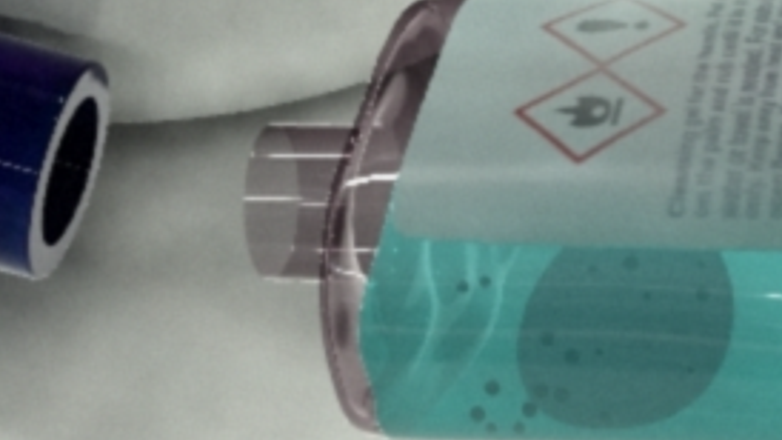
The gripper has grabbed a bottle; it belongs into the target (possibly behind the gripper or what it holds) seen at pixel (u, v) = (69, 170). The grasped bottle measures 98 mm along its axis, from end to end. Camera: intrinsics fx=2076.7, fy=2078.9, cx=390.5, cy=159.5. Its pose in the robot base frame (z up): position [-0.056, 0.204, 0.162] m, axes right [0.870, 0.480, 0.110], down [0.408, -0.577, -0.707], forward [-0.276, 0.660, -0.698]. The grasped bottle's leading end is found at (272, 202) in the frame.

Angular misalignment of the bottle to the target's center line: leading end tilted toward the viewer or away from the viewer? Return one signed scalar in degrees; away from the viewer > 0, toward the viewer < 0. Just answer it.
12
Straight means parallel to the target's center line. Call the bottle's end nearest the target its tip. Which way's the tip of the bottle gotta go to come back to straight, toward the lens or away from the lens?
Toward
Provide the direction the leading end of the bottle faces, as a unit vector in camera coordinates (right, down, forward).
[-0.95, -0.02, 0.30]
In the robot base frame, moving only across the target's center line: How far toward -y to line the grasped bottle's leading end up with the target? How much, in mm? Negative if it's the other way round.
0.3
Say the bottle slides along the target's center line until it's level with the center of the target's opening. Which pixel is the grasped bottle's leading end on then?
(70, 149)
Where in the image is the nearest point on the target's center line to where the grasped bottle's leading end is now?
(269, 222)
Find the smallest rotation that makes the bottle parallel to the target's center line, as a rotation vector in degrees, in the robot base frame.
[-4, 17, -1]
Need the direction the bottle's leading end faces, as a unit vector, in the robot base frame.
[-0.92, -0.25, -0.30]
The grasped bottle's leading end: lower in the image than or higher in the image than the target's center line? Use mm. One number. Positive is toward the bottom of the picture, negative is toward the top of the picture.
-2.0
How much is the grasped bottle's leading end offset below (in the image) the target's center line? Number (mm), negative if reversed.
-2.0
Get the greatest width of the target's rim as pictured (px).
155 px
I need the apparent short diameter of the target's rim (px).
38 px
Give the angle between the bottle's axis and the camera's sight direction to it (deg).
70 deg
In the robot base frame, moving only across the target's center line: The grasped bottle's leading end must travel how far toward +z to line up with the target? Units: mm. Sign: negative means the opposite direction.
-2.6
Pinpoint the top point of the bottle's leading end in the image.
(276, 124)
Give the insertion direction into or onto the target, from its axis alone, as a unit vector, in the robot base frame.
[-0.97, -0.26, 0.00]
